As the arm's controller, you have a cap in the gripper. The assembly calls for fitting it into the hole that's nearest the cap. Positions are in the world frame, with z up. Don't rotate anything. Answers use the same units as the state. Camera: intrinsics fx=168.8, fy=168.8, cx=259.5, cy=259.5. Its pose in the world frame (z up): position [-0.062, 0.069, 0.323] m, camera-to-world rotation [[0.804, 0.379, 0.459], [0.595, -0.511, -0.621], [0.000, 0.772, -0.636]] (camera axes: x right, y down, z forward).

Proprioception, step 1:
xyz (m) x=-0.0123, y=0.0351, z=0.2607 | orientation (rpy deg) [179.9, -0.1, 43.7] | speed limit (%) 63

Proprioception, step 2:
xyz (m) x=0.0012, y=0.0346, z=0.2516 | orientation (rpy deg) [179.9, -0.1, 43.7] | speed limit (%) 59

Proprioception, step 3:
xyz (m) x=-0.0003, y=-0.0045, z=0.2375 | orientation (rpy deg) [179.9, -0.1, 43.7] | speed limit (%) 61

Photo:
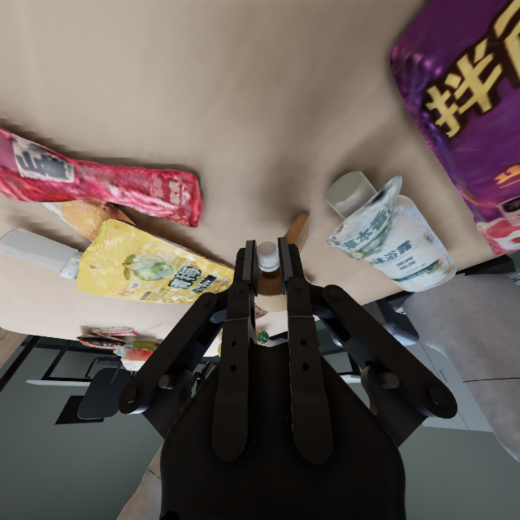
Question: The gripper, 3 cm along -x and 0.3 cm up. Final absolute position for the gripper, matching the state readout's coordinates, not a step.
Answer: x=-0.0303, y=-0.0045, z=0.2405
